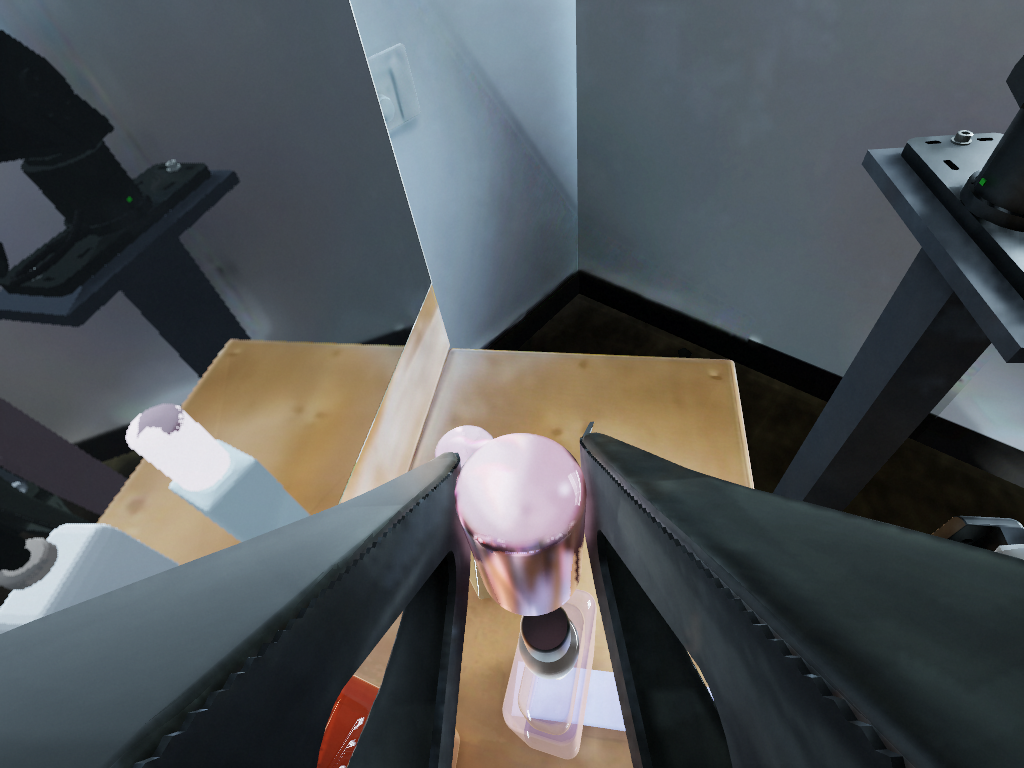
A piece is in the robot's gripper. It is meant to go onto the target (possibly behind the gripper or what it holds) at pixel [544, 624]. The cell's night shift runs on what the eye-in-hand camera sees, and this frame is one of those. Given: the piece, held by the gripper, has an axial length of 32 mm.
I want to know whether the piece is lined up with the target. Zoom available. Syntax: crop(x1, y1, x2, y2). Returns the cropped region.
crop(390, 430, 640, 680)
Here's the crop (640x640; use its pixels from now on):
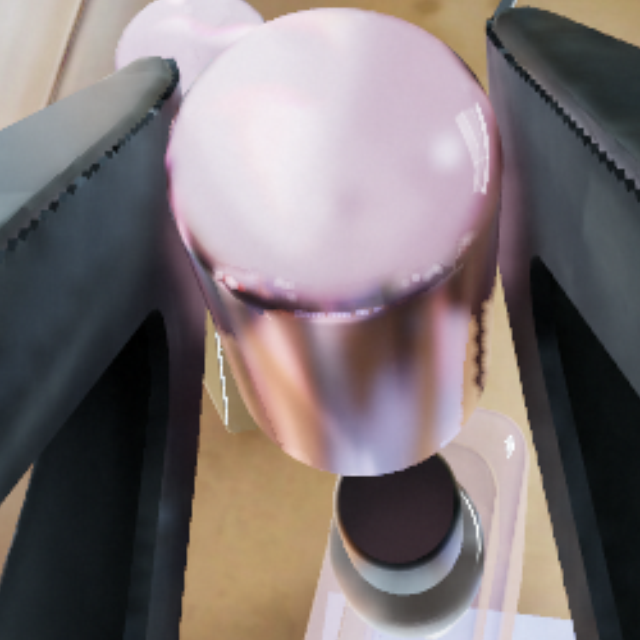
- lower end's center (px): (360,339)
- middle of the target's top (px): (396,498)
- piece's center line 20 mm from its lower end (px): (342,220)
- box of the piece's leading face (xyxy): [233, 218, 491, 477]
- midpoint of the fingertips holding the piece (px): (341,112)
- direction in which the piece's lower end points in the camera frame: [0.08, 0.64, 0.76]
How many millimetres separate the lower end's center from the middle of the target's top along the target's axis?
Can't tell exactly from nearly end-on: roughly 26 to 39 mm. A look from the side would settle it.
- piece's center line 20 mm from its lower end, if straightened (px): (335,218)
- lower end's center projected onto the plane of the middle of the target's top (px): (387,464)
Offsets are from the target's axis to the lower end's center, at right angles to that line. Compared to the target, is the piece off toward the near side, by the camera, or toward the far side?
Toward the far side, 3.0 mm.
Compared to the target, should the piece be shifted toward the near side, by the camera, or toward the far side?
Toward the near side, 3.0 mm.
